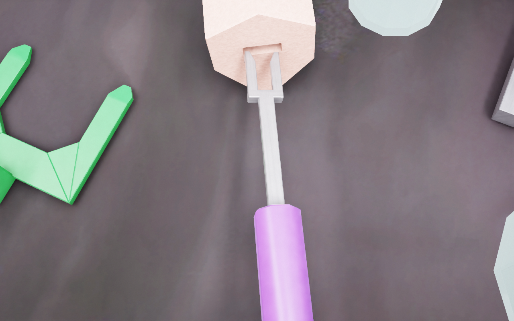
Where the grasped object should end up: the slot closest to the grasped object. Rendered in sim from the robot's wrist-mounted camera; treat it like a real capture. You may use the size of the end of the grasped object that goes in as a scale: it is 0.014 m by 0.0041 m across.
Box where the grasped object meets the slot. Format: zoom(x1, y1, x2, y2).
zoom(190, 30, 350, 190)
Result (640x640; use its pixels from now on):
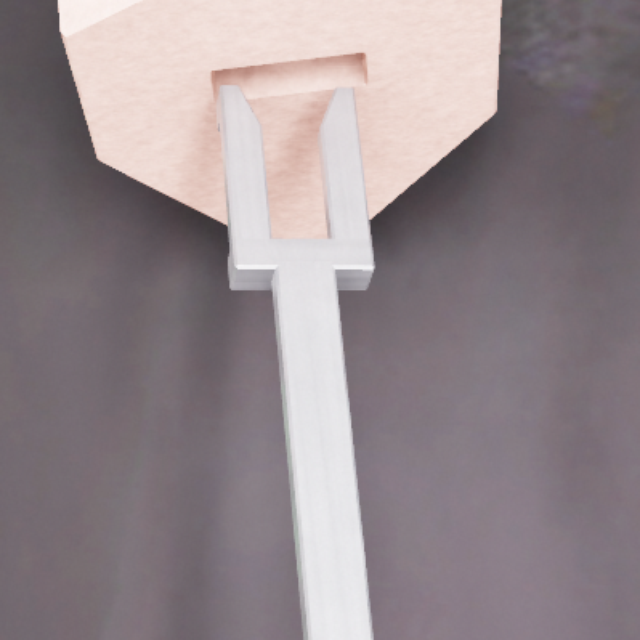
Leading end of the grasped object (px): (284, 96)
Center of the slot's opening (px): (289, 78)
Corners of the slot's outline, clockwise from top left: (208, 71), (366, 51), (368, 84), (214, 103)
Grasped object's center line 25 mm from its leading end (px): (304, 304)
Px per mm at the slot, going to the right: 9.7
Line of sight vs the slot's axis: 58 deg
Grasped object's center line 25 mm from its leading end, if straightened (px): (308, 314)
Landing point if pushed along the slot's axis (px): (282, 77)
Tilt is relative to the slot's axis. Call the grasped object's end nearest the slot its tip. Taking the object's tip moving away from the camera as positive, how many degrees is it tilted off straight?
5°
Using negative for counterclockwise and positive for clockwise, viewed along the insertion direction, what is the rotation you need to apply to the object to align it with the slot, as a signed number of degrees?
-12°
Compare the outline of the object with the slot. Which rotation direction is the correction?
Counterclockwise
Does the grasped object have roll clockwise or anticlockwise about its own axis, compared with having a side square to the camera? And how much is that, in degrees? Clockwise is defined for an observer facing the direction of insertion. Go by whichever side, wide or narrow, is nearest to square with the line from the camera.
11 deg clockwise
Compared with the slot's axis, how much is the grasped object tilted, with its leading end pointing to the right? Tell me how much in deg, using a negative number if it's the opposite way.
1
